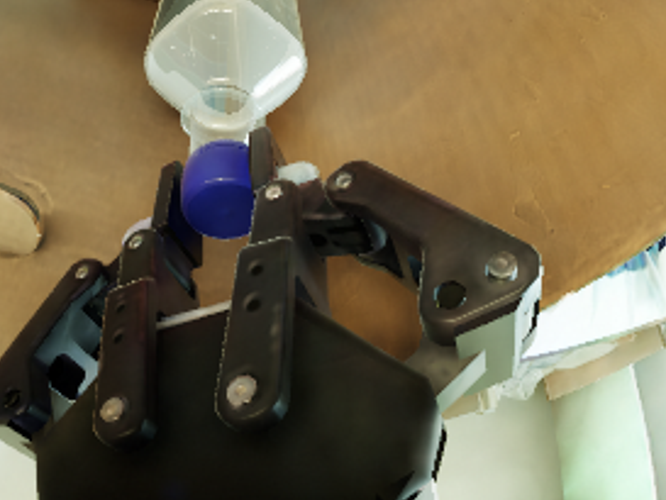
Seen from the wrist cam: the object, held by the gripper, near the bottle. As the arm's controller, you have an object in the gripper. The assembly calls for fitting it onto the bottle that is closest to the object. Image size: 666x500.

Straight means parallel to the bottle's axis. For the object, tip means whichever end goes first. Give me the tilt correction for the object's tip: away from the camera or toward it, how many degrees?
Toward the camera, 13°
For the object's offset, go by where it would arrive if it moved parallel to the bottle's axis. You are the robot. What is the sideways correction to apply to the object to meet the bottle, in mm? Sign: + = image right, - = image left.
-1.7 mm
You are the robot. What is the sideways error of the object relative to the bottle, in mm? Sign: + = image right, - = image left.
+1.7 mm
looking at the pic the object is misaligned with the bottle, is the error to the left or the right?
to the right
